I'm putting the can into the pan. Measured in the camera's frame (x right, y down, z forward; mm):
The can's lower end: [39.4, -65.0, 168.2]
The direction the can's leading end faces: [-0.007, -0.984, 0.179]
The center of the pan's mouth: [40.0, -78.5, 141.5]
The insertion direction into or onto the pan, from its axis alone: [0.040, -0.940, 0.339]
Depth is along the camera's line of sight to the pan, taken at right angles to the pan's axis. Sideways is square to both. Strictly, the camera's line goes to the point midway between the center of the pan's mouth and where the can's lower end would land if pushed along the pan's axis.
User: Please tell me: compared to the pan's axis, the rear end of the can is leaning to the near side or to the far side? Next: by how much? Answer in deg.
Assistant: 10 degrees to the far side
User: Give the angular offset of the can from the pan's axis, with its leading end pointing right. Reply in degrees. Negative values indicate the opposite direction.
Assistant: 0
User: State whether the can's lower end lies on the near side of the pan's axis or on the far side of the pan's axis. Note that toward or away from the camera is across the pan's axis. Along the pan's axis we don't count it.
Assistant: far side
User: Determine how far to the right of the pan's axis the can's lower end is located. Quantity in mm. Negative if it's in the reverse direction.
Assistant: -8.6
